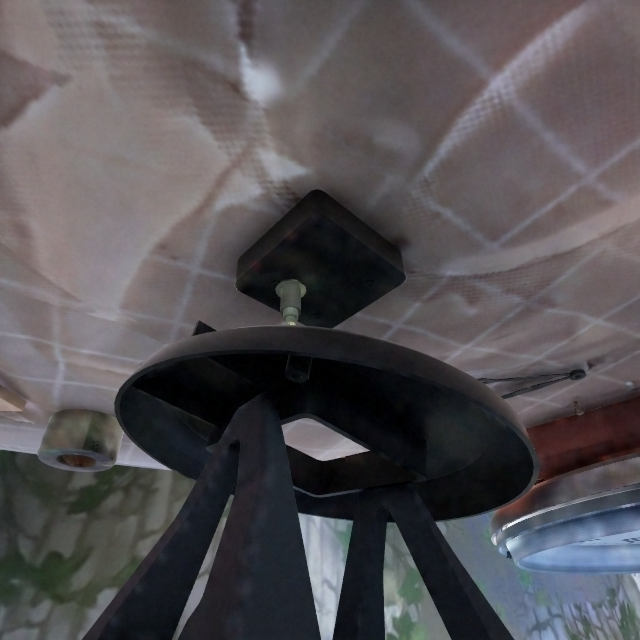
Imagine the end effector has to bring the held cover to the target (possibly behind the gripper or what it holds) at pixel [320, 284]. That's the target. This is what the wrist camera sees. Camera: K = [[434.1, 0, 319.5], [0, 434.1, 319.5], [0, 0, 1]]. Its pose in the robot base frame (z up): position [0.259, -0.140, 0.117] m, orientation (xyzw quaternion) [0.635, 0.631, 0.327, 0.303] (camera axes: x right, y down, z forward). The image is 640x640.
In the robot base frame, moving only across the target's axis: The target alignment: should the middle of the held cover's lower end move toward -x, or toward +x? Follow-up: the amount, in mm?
22 mm -x
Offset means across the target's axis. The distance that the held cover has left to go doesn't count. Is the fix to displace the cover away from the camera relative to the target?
No
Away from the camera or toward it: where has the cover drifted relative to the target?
Away from it
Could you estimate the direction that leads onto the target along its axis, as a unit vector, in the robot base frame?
[0.00, 0.00, -1.00]
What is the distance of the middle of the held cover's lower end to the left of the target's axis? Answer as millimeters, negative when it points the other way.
3
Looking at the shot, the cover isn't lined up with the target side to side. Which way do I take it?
Right
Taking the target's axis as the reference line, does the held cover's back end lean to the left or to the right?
left
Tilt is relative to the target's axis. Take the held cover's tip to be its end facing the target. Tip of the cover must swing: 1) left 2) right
1
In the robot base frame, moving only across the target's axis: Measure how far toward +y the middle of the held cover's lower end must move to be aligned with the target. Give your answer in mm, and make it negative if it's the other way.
2
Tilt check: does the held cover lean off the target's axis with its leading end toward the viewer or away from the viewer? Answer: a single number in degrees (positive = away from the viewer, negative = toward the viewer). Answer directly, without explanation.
1.2
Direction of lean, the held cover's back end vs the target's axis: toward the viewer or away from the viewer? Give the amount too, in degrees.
1.2° toward
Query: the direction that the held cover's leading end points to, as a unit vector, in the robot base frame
[0.02, 0.18, -0.98]
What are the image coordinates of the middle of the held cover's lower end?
(318, 423)
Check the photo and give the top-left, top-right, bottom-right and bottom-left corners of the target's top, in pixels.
(229, 289), (317, 211), (412, 280), (323, 337)
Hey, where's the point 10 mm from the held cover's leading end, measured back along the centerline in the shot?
(313, 451)
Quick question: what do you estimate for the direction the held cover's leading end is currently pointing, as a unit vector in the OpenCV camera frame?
[0.15, -0.78, 0.61]
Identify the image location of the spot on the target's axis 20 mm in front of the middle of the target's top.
(322, 330)
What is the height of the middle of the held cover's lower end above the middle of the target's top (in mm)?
43
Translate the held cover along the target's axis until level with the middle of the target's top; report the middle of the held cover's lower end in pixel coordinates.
(314, 322)
